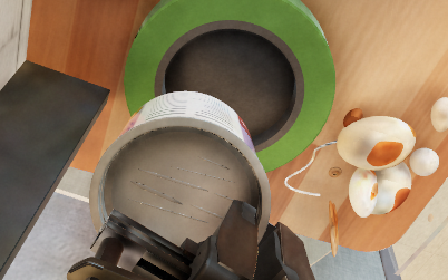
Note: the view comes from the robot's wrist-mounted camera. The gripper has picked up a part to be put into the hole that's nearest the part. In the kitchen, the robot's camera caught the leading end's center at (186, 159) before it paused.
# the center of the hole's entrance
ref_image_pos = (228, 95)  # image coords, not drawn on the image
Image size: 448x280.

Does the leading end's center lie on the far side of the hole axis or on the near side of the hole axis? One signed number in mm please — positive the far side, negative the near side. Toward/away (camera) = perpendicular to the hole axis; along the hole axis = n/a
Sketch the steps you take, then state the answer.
Leading end at (186, 159), hole at (228, 95)
Gap along the axis ≈ 33.7 mm
Pushed straight in, it lands at (191, 122)
Its miss has a component of 30.7 px to the far side
Scale that way ≈ 1.77 px/mm
Offset = 30.7 / 1.77 = 17.3 mm
Answer: 17.3
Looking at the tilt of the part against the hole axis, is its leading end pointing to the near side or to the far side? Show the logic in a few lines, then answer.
If it were straight, the part would be seen about 35° from end-on
It's seen about 18° from end-on
Its tail end leans 35 - 18 = 17° to the near side, so its leading end points to the far side
Answer: far side
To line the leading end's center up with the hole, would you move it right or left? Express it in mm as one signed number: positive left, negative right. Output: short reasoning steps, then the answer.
Leading end at (186, 159), hole at (228, 95)
Gap along the axis ≈ 33.7 mm
Pushed straight in, it lands at (191, 122)
Its miss has a component of 34.3 px left
Scale that way ≈ 1.99 px/mm
Offset = 34.3 / 1.99 = 17.2 mm
Answer: -17.2
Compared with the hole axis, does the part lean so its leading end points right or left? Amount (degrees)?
left, 2°
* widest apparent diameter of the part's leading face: 136 px
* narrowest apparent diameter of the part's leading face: 129 px
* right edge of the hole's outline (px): (295, 101)
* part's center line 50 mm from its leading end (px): (181, 202)
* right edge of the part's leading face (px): (253, 165)
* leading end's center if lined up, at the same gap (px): (227, 130)
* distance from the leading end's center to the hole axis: 24.4 mm
